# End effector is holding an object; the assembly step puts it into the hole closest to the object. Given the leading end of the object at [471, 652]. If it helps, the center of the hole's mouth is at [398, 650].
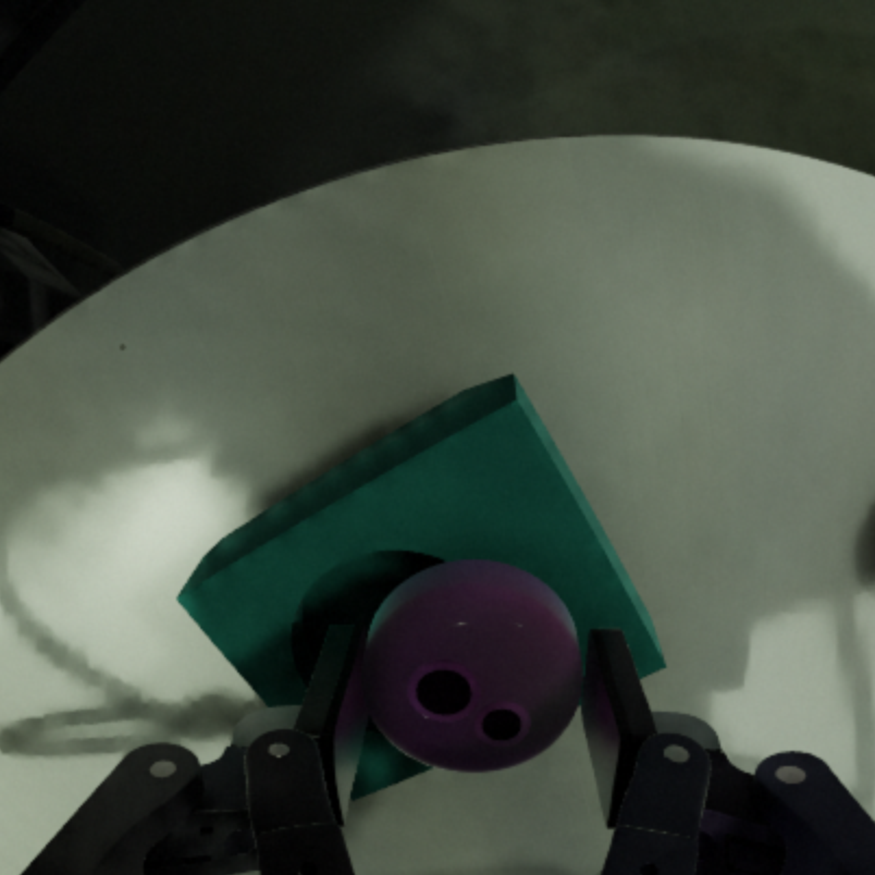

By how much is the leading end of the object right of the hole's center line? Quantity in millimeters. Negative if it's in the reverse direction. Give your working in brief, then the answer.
Leading end at [471, 652], hole at [398, 650]
Gap along the axis ≈ 9.1 mm
Pushed straight in, it lands at [472, 629]
Its miss has a component of 71.5 px right
Scale that way ≈ 4.45 px/mm
Offset = 71.5 / 4.45 = 16.1 mm
Answer: 16.1
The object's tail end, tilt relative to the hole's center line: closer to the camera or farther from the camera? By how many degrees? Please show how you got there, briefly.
Leading end at [471, 652]
20 mm back along its center line: [470, 709]
If it were straight, that would be at [469, 711]
The difference has a component of 1.7 px closer to the camera
At about 4.09 px/mm, that's 1.7 / 4.09 = 0.4 mm
Its tail end leans asin(0.4 / 20) = 1° that way, so its leading end points farther from the camera
Answer: 1° closer
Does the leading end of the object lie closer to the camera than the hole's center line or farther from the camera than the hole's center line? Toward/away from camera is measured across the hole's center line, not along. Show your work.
Leading end at [471, 652], hole at [398, 650]
Gap along the axis ≈ 9.1 mm
Pushed straight in, it lands at [472, 629]
Its miss has a component of 29.1 px closer to the camera
Scale that way ≈ 3.71 px/mm
Offset = 29.1 / 3.71 = 7.8 mm
Answer: Closer
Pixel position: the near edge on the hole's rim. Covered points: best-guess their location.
[406, 550]
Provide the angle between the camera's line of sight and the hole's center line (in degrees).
35
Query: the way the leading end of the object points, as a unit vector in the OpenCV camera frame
[0.05, -0.52, 0.85]
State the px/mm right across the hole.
4.4
